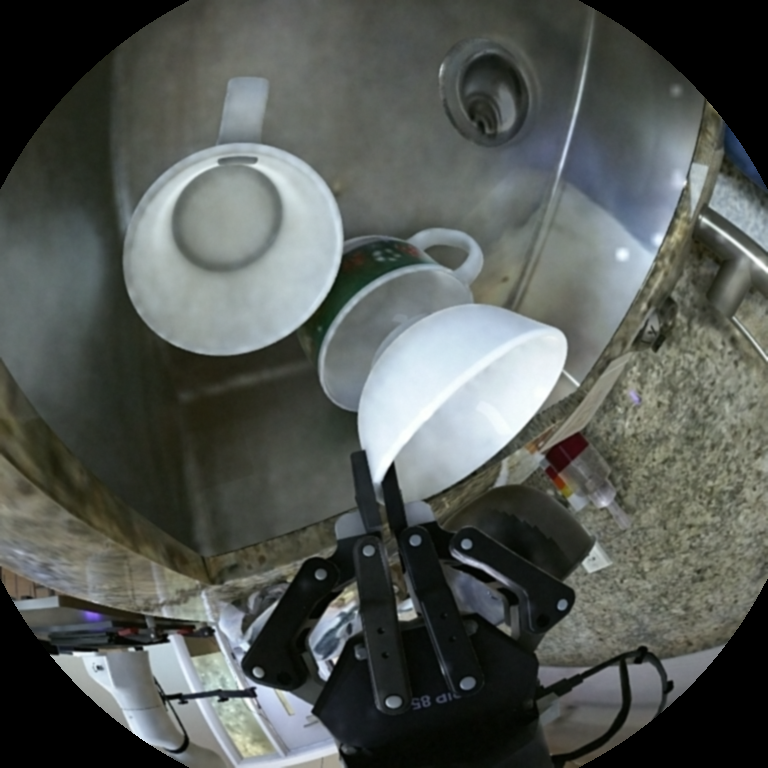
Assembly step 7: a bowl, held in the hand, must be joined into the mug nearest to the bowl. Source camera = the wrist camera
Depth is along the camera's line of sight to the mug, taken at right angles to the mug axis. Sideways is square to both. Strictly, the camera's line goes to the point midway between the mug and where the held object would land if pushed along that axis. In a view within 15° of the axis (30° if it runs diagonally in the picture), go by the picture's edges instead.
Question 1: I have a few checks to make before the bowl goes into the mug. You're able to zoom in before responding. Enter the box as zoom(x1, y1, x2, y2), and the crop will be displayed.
zoom(190, 200, 490, 500)
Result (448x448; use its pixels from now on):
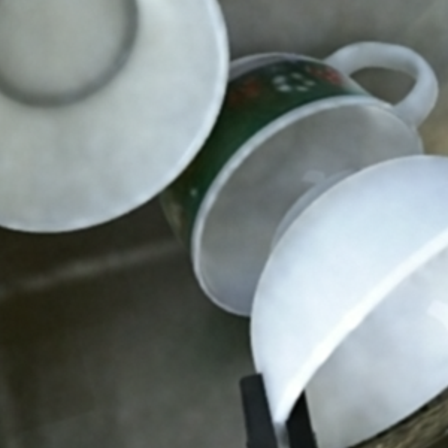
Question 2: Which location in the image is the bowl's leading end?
(336, 232)
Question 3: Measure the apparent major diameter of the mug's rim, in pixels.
257 px
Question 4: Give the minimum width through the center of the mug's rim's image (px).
163 px
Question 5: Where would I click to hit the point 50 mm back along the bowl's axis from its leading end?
(412, 317)
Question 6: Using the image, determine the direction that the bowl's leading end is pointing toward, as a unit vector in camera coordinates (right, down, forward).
[-0.49, -0.65, 0.58]
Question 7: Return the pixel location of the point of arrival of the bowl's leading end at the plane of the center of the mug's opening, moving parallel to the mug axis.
(320, 214)
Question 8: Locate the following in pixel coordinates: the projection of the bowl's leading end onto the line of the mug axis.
(338, 241)
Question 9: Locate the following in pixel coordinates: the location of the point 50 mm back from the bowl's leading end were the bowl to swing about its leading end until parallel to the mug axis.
(410, 319)
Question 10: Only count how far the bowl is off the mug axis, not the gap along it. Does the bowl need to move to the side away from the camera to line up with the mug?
Yes
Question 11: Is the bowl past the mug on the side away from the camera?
No
